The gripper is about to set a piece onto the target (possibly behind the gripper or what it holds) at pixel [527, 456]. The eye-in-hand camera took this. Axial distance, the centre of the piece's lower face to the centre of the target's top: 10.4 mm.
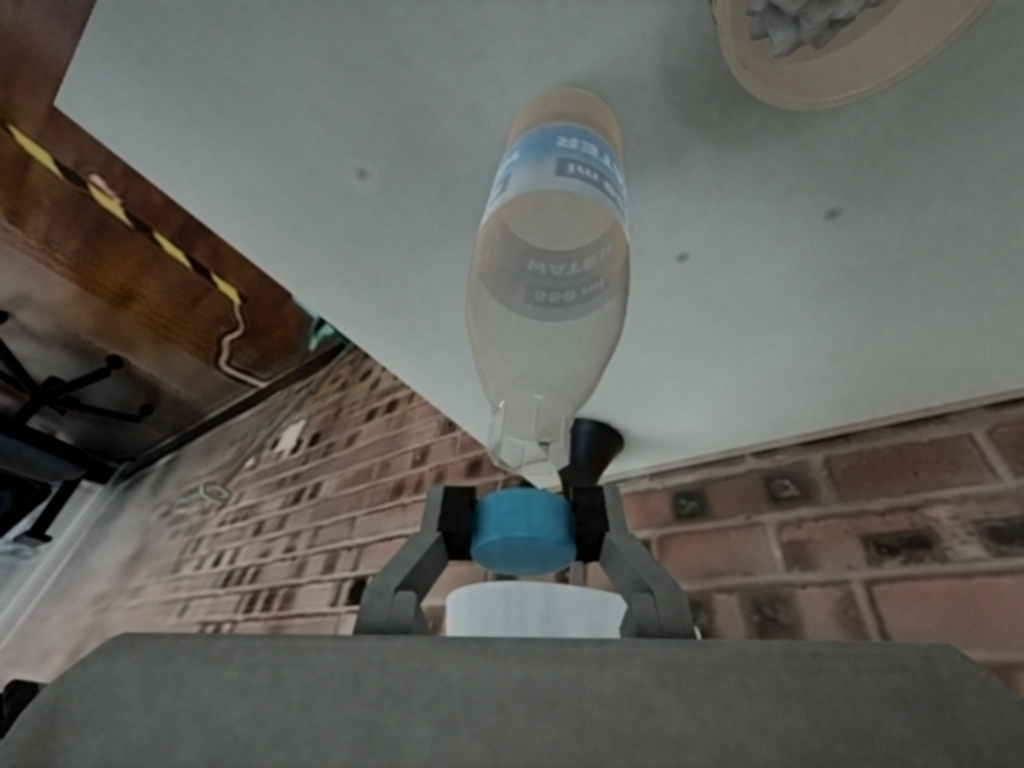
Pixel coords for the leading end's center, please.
[523, 510]

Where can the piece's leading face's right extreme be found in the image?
[572, 512]

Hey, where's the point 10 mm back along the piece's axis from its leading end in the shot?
[523, 541]

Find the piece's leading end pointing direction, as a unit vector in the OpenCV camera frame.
[0.02, -0.74, 0.68]

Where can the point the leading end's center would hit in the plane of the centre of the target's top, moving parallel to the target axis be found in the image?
[526, 481]

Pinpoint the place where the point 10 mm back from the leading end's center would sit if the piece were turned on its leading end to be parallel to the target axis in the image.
[519, 542]

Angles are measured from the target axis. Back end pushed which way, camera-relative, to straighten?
Away from the camera.

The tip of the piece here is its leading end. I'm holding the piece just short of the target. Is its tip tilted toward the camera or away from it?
Away from the camera.

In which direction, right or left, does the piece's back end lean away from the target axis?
right

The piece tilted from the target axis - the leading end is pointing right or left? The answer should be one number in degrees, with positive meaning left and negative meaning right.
6

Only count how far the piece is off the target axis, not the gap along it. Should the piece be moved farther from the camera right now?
No
